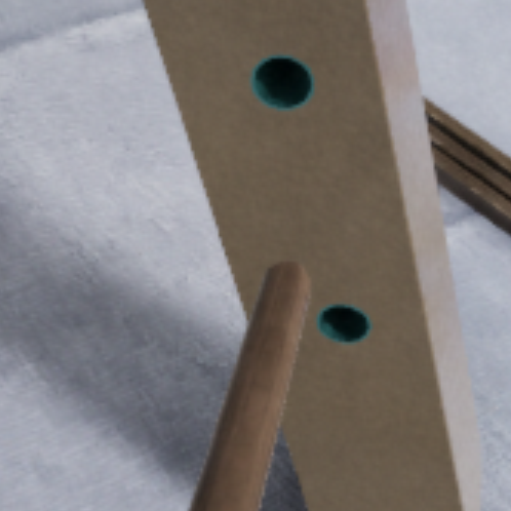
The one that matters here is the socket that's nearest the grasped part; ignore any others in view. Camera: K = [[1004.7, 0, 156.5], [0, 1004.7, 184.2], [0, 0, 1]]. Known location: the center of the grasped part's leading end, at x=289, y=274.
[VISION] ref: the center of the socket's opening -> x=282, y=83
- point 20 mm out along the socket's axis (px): x=253, y=181

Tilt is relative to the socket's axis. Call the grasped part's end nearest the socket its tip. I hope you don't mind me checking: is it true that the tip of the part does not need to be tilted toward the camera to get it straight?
No

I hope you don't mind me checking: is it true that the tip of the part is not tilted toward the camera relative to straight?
Yes
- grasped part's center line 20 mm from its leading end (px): x=245, y=433
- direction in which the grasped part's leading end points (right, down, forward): [0.28, -0.55, 0.79]

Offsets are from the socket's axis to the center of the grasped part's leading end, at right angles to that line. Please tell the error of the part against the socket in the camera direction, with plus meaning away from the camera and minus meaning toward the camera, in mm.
-2.1 mm

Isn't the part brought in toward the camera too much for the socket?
Yes
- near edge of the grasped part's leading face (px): x=294, y=255
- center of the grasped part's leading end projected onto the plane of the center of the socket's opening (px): x=333, y=80
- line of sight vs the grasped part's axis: 40°
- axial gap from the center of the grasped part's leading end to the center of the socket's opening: 34.8 mm
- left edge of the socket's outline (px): x=254, y=76

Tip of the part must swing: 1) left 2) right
1
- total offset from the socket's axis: 6.1 mm
